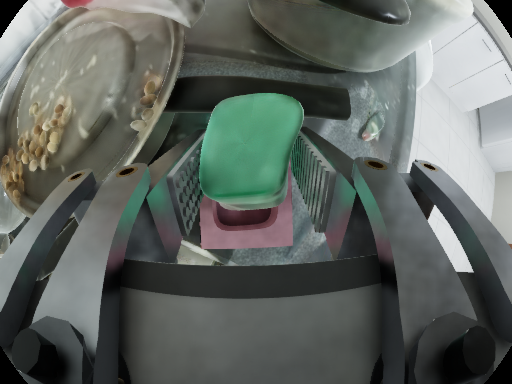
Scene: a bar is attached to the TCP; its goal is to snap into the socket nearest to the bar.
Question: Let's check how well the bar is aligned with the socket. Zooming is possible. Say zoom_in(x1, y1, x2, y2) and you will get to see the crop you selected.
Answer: zoom_in(130, 90, 340, 300)
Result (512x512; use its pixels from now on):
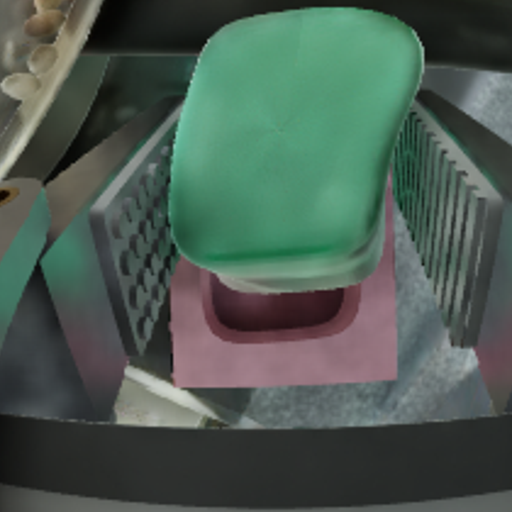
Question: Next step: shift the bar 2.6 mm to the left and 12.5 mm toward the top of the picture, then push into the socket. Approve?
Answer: No. That move goes the wrong way. Tilt the bar's back end 5 degrees to the right and 4 degrees toward the bottom of the picture, pivoting on its leading end. Move the bar 2.6 mm to the left and 12.5 mm toward the bottom of the picture. Then push it straight in.
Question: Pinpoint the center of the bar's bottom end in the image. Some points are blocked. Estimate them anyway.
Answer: (297, 190)
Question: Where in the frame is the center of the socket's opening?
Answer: (282, 248)
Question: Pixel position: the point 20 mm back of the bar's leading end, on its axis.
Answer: (296, 167)
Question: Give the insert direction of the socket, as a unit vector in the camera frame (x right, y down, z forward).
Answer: [-0.10, 0.04, 0.99]
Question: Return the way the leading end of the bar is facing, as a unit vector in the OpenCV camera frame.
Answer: [-0.01, 0.11, 0.99]
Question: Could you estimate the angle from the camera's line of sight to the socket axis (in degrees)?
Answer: 3
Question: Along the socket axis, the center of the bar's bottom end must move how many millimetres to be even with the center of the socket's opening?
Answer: Can't tell exactly from nearly end-on: about 13 to 27 mm. A look from the side would settle it.
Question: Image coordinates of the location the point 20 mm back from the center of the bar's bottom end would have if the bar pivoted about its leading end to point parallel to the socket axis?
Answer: (305, 175)
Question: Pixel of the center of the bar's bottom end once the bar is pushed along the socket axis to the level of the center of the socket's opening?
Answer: (292, 202)
